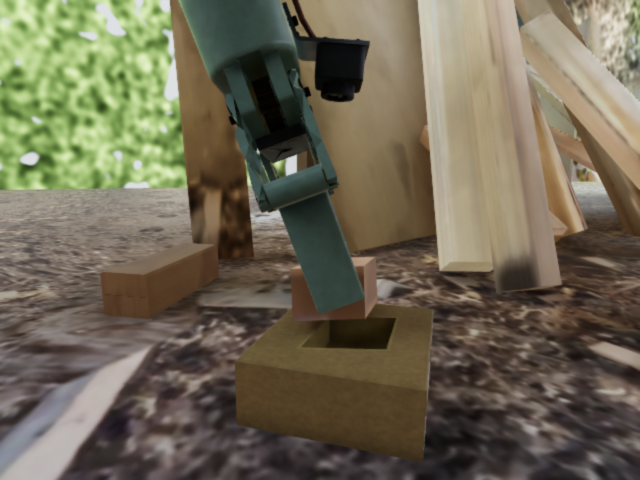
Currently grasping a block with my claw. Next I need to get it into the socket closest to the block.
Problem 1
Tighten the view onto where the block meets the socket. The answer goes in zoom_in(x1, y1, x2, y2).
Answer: zoom_in(260, 220, 460, 420)
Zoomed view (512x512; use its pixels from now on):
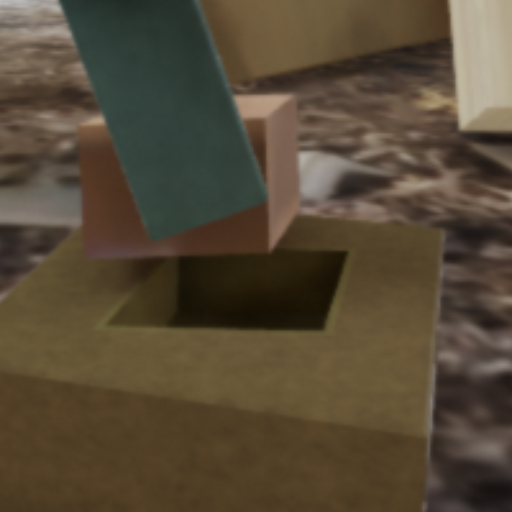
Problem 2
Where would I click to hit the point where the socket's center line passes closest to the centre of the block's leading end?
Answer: (237, 262)
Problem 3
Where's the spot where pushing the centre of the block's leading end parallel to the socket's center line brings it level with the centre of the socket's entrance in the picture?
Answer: (200, 252)
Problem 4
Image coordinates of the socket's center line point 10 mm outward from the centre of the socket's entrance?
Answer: (238, 236)
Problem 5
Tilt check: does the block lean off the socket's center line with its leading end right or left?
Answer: Right
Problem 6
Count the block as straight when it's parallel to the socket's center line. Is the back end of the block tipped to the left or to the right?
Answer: left
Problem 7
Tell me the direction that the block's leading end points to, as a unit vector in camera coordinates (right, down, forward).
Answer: [0.04, 1.00, 0.08]
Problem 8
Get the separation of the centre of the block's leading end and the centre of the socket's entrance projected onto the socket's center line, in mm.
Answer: 4.6
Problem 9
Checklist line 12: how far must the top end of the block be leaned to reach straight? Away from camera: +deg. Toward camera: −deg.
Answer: -5.9°
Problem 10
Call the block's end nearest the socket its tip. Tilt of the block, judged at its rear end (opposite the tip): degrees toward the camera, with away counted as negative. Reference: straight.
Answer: -5.9°
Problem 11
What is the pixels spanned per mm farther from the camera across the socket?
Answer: 2.1
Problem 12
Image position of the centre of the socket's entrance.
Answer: (237, 285)
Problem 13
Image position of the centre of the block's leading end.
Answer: (200, 231)
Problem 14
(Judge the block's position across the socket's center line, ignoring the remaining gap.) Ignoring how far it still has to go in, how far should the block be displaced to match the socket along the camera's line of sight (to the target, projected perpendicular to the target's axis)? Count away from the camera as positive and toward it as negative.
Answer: -16.6 mm
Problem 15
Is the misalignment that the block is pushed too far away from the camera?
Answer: Yes
